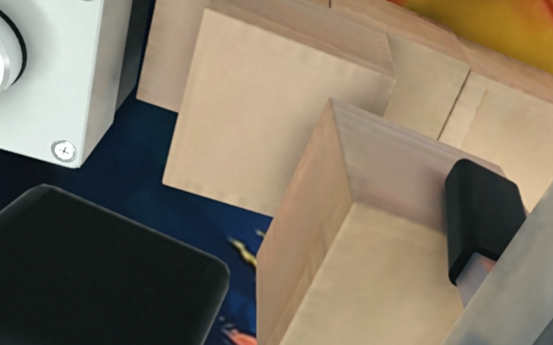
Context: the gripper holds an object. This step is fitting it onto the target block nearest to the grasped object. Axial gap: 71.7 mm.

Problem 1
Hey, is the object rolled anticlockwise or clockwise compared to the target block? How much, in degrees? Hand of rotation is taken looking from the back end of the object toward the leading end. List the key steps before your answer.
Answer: Across its leading end, its midline runs from (289, 180) to (454, 238)
Matched to the target block, that would run from (287, 187) to (458, 232)
So it's rolled about 5° clockwise
Answer: 5° clockwise
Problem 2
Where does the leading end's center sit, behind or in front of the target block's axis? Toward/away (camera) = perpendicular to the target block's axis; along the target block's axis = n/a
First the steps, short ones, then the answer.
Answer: Leading end at (376, 211), target block at (400, 116)
Gap along the axis ≈ 71.7 mm
Pushed straight on, it lands at (367, 124)
Its miss has a component of 2.9 px away from the viewer
Scale that way ≈ 2.34 px/mm
Offset = 2.9 / 2.34 = 1.2 mm
Answer: Behind
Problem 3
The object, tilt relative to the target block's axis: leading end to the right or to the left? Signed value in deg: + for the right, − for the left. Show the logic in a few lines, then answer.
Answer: Leading end at (376, 211)
50 mm back along its center line: (405, 312)
If it were straight, that would be at (387, 307)
The difference has a component of 16.6 px to the right
At about 3.92 px/mm, that's 16.6 / 3.92 = 4.2 mm
Its back end leans asin(4.2 / 50) = 5° that way, so its leading end points to the left
Answer: -5
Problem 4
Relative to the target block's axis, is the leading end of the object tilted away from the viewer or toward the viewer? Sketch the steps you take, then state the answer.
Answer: If it were straight, the object would be seen about 29° from end-on
It's seen about 33° from end-on
Its back end leans 33 - 29 = 4° away from the viewer, so its leading end points toward the viewer
Answer: Toward
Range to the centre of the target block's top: 27.5 cm
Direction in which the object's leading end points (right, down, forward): [-0.17, -0.58, 0.79]
